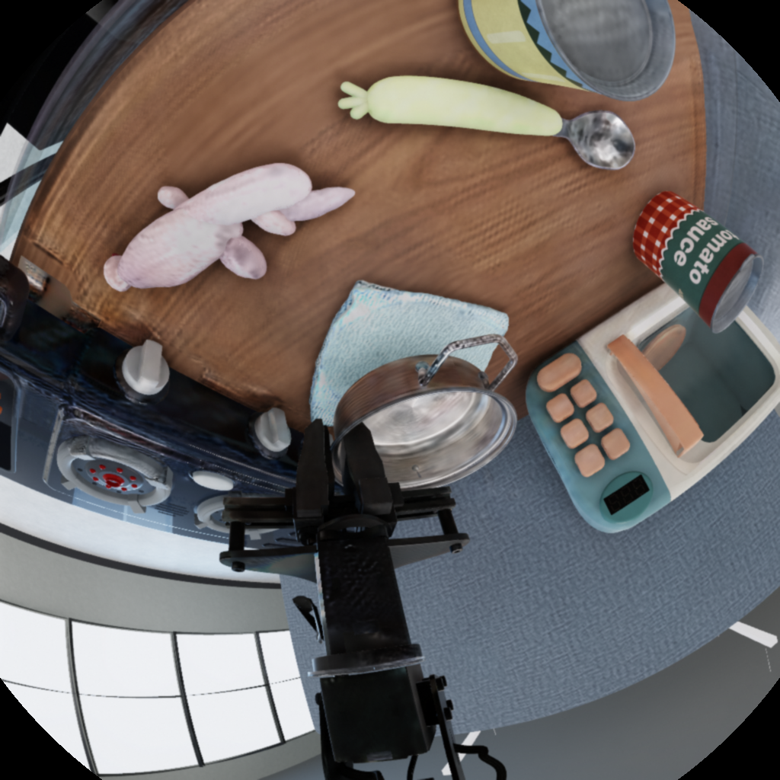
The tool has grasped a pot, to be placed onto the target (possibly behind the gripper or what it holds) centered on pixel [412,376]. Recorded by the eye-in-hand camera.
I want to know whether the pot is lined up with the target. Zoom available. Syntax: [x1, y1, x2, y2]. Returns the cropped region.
[200, 110, 640, 550]
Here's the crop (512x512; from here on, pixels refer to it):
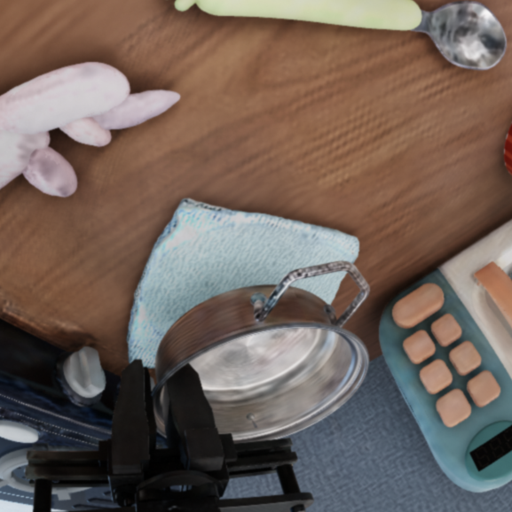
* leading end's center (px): (246, 345)
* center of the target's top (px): (247, 310)
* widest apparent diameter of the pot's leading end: 169 px
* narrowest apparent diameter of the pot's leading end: 100 px
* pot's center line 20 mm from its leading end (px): (256, 378)
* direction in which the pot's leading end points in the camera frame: [-0.19, -0.75, 0.63]
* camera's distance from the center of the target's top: 22.4 cm
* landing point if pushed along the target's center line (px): (228, 297)
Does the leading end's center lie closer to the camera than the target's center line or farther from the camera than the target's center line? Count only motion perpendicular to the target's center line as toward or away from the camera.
closer
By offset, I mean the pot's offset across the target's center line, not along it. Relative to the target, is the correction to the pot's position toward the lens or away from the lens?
Away from the lens
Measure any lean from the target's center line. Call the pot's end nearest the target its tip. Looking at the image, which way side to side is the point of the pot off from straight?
Right
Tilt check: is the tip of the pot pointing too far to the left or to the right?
right
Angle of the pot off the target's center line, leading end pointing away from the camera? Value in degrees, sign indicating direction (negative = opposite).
2.4
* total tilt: 3.8 degrees
